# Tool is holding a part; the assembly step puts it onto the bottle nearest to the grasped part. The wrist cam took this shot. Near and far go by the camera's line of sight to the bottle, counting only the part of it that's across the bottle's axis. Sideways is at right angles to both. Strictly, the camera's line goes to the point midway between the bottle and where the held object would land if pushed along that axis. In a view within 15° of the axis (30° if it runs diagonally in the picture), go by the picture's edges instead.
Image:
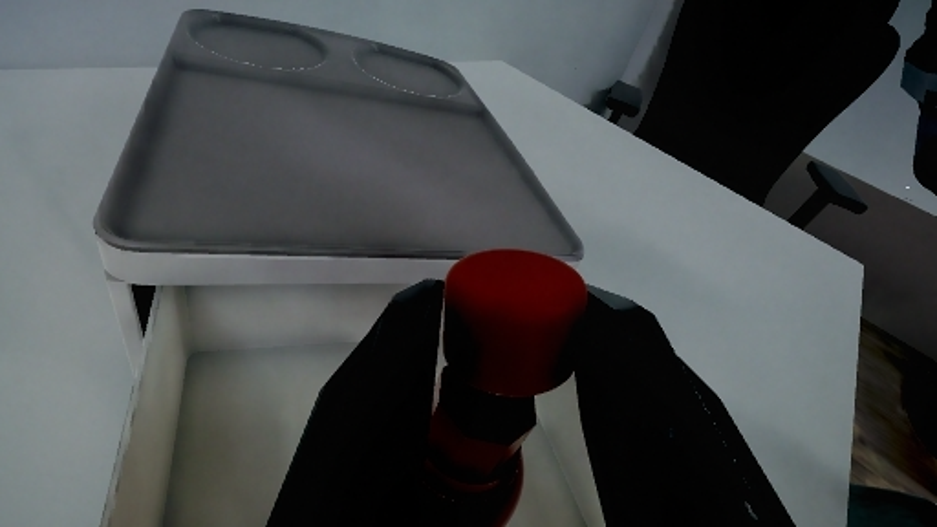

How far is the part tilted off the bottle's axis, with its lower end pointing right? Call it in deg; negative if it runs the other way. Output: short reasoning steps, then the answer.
Lower end at [508, 351]
20 mm back along its center line: [516, 274]
If it were straight, that would be at [542, 291]
The difference has a component of 31.3 px left
At about 4.84 px/mm, that's 31.3 / 4.84 = 6.5 mm
Its tail end leans asin(6.5 / 20) = 19° that way, so its lower end points right
Final answer: +19

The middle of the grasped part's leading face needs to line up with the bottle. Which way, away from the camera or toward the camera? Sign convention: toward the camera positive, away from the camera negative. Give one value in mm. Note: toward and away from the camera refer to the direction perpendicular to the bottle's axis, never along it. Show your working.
Lower end at [508, 351], bottle at [489, 394]
Gap along the axis ≈ 9.7 mm
Pushed straight on, it lands at [495, 375]
Its miss has a component of 19.2 px away from the camera
Scale that way ≈ 3.27 px/mm
Offset = 19.2 / 3.27 = 5.9 mm
Final answer: +5.9

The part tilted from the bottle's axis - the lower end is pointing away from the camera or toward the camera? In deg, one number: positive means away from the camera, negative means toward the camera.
-7
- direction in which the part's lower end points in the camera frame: [-0.04, 0.90, 0.43]
